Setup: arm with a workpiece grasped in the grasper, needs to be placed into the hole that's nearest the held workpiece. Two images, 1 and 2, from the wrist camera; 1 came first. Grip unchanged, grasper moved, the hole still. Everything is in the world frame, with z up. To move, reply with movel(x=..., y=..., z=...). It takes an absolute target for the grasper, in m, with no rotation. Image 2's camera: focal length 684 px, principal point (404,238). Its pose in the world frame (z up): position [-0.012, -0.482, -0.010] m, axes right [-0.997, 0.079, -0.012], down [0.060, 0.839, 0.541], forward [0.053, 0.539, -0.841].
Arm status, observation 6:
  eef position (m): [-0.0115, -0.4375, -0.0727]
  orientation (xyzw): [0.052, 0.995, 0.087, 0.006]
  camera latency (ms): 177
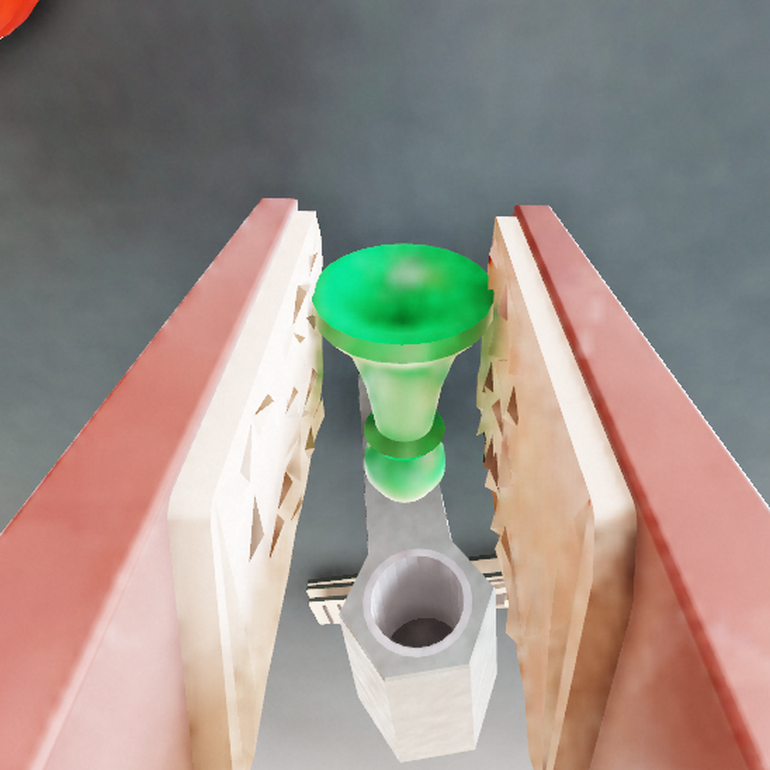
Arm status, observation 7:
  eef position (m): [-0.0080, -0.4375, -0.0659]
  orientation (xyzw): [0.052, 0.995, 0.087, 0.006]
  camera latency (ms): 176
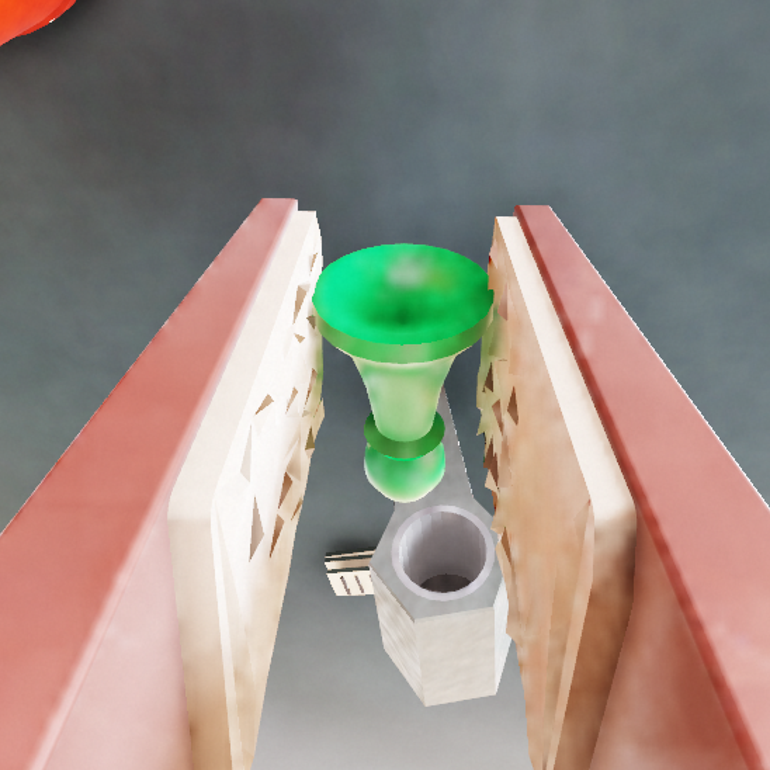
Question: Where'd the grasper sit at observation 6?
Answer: [-0.0115, -0.4375, -0.0727]
